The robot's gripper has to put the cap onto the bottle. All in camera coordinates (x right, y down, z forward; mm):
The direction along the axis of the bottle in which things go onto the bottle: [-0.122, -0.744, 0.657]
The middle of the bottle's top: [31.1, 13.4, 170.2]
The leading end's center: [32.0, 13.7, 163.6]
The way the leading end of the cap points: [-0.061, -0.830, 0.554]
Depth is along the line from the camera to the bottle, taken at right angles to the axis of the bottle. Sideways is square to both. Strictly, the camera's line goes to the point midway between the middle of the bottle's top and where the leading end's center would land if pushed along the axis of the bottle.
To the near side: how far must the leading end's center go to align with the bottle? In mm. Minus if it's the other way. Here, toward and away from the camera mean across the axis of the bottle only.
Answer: -4.5
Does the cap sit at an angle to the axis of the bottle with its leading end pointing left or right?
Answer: Right
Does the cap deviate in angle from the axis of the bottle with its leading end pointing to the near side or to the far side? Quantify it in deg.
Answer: Near side, 6.3 degrees
